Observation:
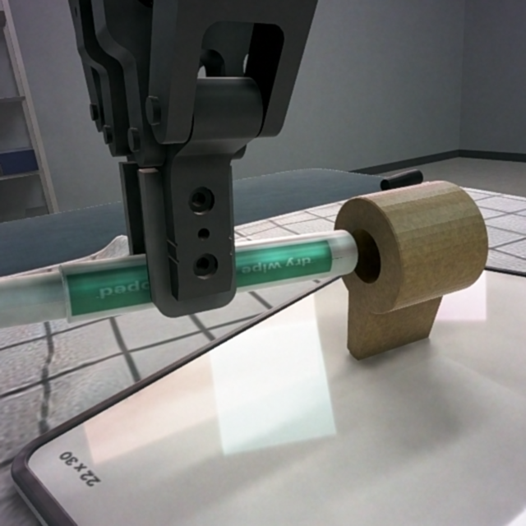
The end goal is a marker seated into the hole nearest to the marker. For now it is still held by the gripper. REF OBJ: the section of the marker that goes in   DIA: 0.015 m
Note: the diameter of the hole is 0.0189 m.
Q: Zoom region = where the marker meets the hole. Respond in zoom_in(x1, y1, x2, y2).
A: zoom_in(190, 130, 430, 370)
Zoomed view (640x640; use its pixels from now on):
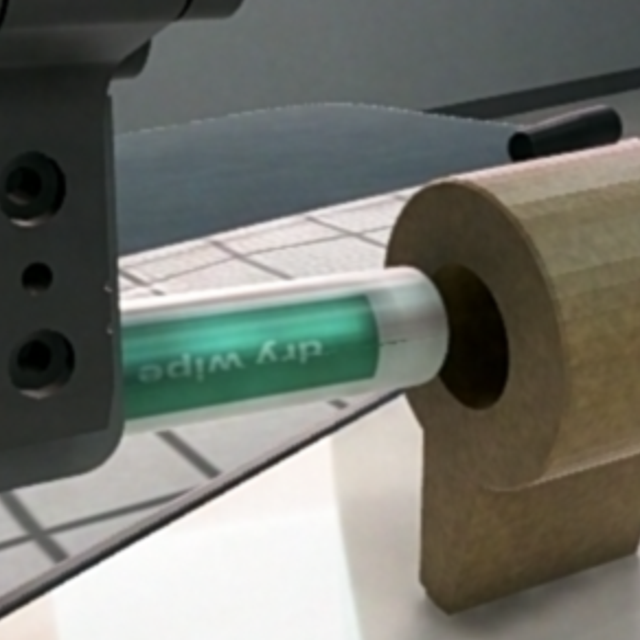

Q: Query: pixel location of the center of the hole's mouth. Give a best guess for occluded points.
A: [464, 337]

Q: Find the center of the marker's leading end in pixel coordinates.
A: [416, 324]

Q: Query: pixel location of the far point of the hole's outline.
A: [426, 345]

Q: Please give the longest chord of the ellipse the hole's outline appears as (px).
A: 150 px

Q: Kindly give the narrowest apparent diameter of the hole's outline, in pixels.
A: 81 px

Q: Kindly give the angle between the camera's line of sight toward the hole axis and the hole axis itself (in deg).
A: 58.3°

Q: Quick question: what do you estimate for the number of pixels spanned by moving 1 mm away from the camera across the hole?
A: 4.3

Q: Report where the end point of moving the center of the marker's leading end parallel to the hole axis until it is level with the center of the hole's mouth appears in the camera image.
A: [447, 317]

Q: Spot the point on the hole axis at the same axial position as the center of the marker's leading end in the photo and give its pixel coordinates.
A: [432, 345]

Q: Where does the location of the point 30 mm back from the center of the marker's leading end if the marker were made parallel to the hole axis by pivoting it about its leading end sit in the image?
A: [199, 376]

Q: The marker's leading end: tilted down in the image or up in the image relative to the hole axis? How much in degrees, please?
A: down, 3.9°

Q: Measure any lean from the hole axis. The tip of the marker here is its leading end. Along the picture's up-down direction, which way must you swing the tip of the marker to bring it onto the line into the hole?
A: Upward

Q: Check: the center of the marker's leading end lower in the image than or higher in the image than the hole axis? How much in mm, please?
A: higher, 2.9 mm

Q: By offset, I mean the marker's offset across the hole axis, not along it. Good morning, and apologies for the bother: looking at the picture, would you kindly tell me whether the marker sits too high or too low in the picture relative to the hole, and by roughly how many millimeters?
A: Too high, by 2.9 mm

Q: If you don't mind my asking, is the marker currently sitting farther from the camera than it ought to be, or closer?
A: farther

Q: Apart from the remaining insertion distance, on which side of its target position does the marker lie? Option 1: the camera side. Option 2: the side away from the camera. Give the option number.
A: 2

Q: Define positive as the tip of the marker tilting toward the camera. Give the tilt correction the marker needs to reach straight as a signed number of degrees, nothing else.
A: 6.5

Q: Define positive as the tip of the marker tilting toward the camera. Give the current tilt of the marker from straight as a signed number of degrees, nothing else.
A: -6.5
